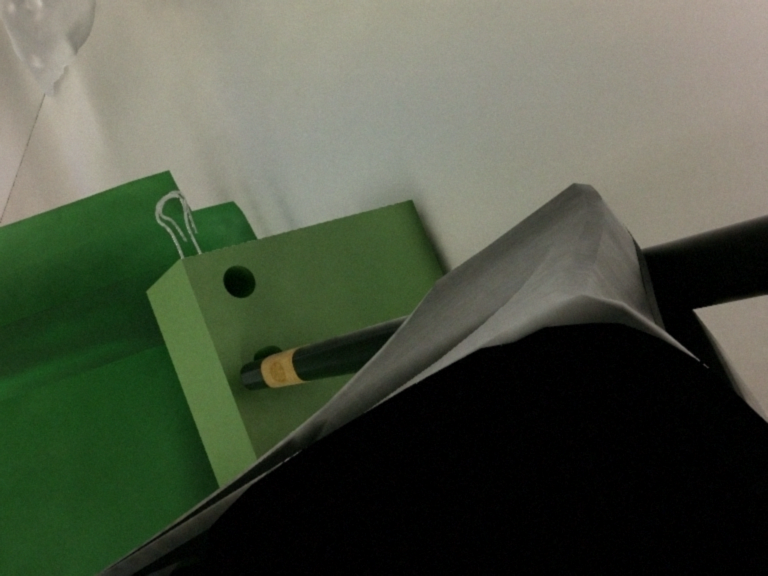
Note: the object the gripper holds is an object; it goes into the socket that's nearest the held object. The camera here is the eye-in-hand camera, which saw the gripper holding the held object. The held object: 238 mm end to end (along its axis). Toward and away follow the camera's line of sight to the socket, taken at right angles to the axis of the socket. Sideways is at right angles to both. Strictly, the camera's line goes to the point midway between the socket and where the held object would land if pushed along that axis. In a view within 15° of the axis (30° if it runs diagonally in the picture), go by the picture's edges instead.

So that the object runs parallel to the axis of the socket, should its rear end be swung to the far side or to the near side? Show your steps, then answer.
Leading end at (253, 375)
50 mm back along its center line: (334, 356)
If it were straight, that would be at (357, 326)
The difference has a component of 32.4 px to the near side
At about 4.63 px/mm, that's 32.4 / 4.63 = 7.0 mm
Its rear end leans asin(7.0 / 50) = 8° that way, so its leading end points to the far side
Final answer: Far side
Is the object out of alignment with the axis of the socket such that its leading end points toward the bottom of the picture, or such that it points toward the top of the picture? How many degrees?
4 degrees up
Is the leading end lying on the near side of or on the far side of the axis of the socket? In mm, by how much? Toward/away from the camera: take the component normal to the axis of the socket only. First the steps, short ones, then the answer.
Leading end at (253, 375), socket at (270, 363)
Gap along the axis ≈ 1.7 mm
Pushed straight in, it lands at (250, 377)
Its miss has a component of 24.1 px to the near side
Scale that way ≈ 3.8 px/mm
Offset = 24.1 / 3.8 = 6.3 mm
Final answer: 6.3 mm to the near side
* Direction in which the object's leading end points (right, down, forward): [-0.44, 0.17, 0.88]
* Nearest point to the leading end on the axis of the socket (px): (273, 361)
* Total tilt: 9 degrees
